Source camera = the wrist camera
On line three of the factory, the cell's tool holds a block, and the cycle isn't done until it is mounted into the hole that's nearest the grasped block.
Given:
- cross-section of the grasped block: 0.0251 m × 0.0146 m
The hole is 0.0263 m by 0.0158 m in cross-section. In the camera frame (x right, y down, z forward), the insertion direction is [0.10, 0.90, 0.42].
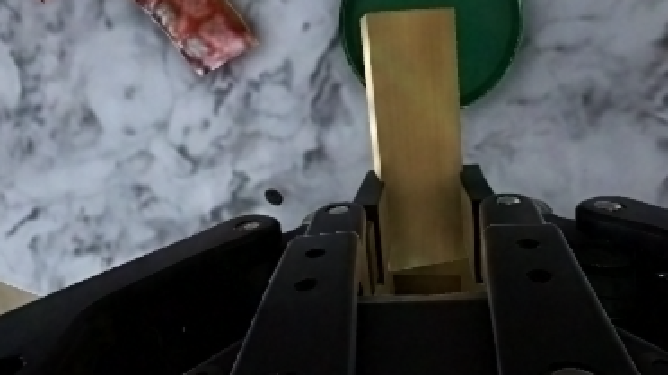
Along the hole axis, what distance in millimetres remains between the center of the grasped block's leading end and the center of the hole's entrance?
23.4 mm
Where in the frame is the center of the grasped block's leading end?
(423, 254)
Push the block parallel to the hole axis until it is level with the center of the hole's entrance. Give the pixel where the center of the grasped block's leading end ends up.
(428, 307)
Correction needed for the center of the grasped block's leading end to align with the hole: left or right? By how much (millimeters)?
Left, 0.5 mm
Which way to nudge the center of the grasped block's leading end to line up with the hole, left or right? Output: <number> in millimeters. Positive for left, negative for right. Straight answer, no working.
0.5
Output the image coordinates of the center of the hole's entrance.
(425, 290)
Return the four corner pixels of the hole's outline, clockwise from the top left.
(392, 274), (461, 275), (462, 308), (386, 306)
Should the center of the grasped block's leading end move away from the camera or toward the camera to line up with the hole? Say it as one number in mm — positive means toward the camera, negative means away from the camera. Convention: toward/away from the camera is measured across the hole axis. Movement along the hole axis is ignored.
-7.8
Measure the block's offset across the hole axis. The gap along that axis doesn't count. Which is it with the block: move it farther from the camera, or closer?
Move it farther from the camera, 7.8 mm.
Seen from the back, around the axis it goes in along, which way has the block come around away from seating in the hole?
Counterclockwise
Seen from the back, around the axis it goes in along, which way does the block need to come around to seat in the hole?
Clockwise
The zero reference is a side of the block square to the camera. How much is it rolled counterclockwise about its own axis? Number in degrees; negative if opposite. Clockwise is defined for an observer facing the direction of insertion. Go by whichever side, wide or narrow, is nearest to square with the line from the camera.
13
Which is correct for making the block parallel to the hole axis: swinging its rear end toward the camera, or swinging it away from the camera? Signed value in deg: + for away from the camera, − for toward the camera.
-14
